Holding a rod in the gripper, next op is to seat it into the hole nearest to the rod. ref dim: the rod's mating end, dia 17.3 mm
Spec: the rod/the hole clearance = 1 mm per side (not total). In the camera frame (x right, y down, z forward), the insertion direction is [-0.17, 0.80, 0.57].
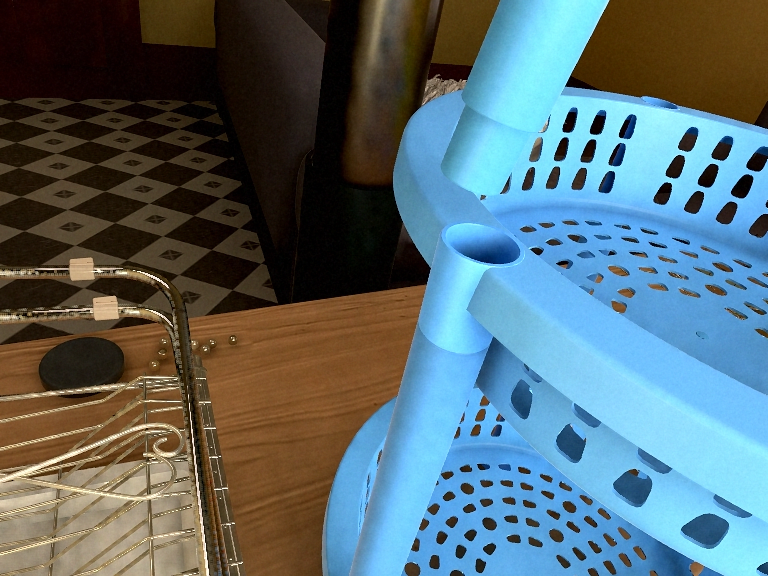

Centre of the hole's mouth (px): [482, 242]
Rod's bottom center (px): [470, 179]
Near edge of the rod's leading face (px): [466, 190]
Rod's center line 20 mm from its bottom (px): [504, 105]
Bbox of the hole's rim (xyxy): [446, 223, 519, 263]
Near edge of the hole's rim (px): [478, 260]
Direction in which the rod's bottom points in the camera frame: [-0.33, 0.78, 0.54]
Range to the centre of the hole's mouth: 14.6 cm
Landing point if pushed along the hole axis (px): [457, 223]
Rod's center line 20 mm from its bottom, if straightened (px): [492, 102]
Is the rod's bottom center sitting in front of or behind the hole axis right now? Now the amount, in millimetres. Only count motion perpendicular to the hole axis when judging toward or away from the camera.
7 mm behind
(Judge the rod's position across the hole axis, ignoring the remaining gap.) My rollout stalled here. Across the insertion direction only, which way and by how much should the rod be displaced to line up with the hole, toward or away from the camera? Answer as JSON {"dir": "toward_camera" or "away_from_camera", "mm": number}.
{"dir": "toward_camera", "mm": 7}
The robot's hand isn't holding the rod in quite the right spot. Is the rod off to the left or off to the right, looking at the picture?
It's off to the left.
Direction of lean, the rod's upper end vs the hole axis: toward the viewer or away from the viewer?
Away
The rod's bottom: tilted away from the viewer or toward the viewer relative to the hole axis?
Toward
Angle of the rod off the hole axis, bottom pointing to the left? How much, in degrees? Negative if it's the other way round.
8
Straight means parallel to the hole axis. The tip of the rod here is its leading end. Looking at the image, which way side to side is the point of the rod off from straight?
Left
